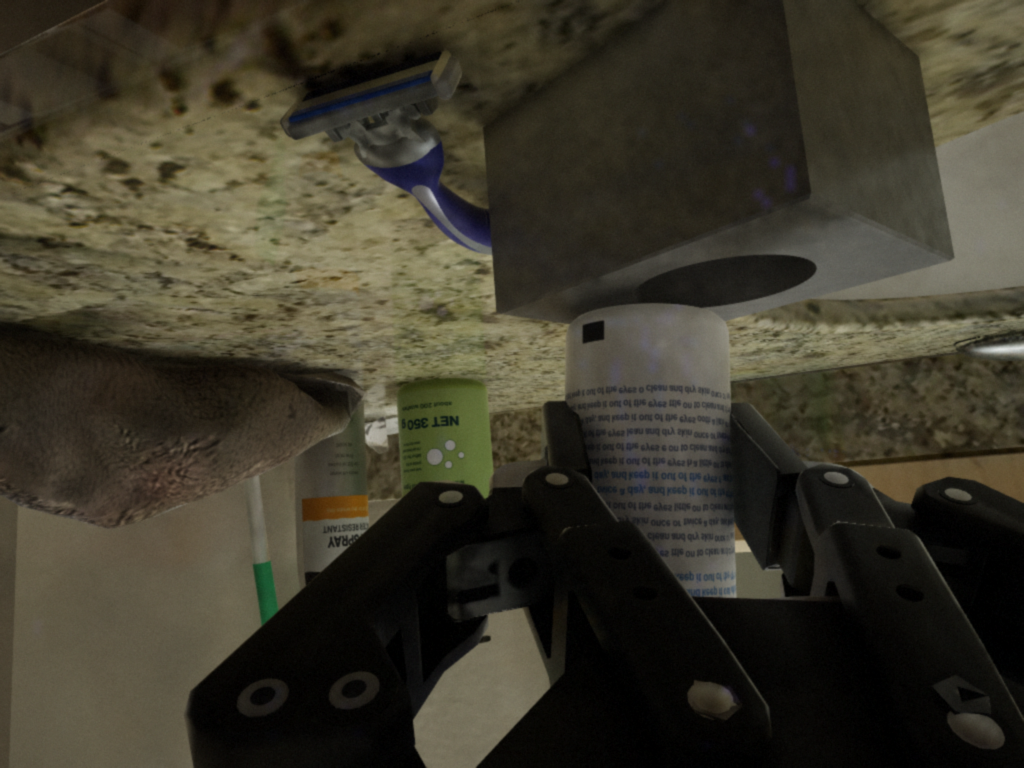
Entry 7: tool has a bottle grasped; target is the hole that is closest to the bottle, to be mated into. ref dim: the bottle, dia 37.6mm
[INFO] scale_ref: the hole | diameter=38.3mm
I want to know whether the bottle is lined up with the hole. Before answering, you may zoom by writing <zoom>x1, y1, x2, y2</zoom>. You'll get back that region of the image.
<zoom>300, 70, 910, 680</zoom>
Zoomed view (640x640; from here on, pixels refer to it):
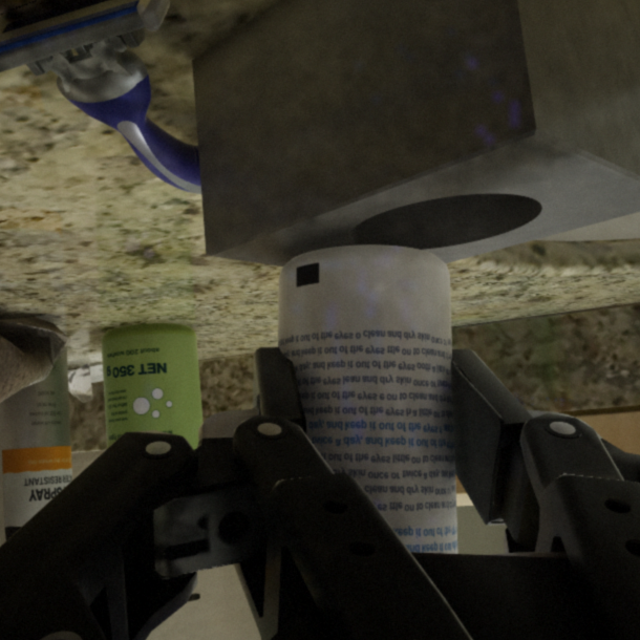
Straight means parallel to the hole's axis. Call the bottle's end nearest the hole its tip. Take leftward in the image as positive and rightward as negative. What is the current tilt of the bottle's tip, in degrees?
-5.2°
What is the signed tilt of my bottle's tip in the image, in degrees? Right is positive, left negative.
5.2°
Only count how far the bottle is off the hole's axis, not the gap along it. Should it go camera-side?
Yes.
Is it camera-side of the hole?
No.
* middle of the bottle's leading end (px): (362, 262)
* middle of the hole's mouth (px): (442, 225)
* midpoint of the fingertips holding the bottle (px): (359, 385)
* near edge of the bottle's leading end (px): (355, 241)
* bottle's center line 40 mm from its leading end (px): (364, 442)
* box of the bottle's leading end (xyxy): [283, 241, 444, 280]
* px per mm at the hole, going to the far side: 1.3
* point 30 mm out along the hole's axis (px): (460, 368)
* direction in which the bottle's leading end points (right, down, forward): [0.02, -0.99, 0.16]
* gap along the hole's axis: 3 mm
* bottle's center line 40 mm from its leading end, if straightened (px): (381, 441)
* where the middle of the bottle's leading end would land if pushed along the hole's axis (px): (360, 248)
